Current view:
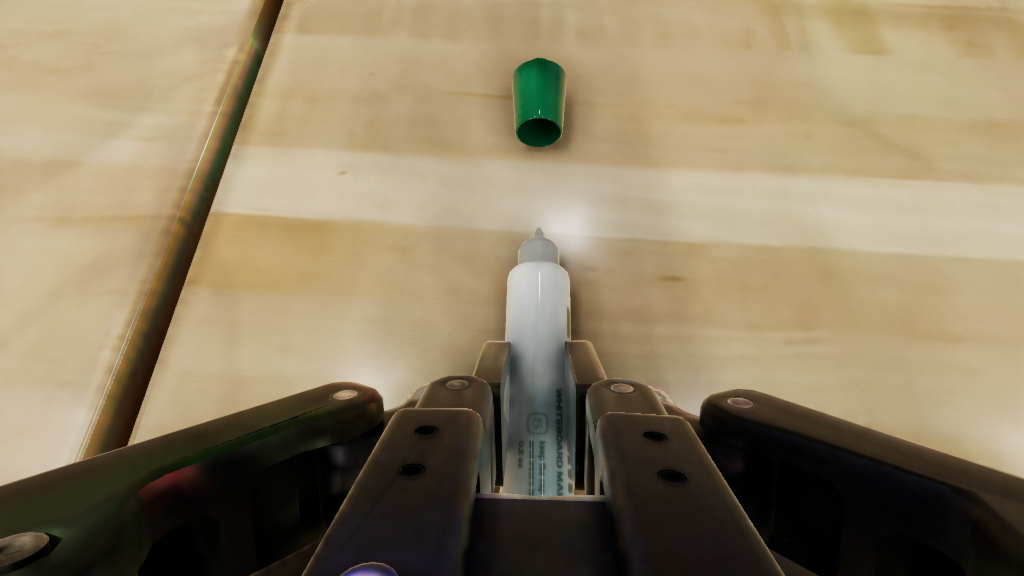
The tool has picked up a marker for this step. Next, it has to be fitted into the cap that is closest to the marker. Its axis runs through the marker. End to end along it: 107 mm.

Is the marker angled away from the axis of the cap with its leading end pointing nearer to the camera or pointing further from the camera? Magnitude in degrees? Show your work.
Leading end at (538, 228)
50 mm back along its center line: (537, 395)
If it were straight, that would be at (537, 397)
The difference has a component of 1.8 px nearer to the camera
At about 0.71 px/mm, that's 1.8 / 0.71 = 2.5 mm
Its rear end leans asin(2.5 / 50) = 3° that way, so its leading end points further from the camera
So: further, 3°

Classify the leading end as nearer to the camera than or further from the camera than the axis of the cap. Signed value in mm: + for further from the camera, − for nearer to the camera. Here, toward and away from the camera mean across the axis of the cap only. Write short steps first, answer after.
Leading end at (538, 228), cap at (538, 132)
Gap along the axis ≈ 33.3 mm
Pushed straight in, it lands at (539, 136)
Its miss has a component of 4.1 px further from the camera
Scale that way ≈ 2.03 px/mm
Offset = 4.1 / 2.03 = 2.0 mm
So: 2.0

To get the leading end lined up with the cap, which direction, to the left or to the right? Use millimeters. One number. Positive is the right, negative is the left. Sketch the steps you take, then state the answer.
Leading end at (538, 228), cap at (538, 132)
Gap along the axis ≈ 33.3 mm
Pushed straight in, it lands at (539, 136)
Its miss has a component of 0.9 px to the right
Scale that way ≈ 3.13 px/mm
Offset = 0.9 / 3.13 = 0.3 mm
So: -0.3

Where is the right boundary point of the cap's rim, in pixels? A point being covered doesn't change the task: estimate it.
(560, 132)

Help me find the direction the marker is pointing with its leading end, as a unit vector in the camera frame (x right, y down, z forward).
[0.03, -0.91, 0.42]

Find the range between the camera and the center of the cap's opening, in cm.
17.3 cm

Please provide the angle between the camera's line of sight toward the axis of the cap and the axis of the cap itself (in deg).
51°
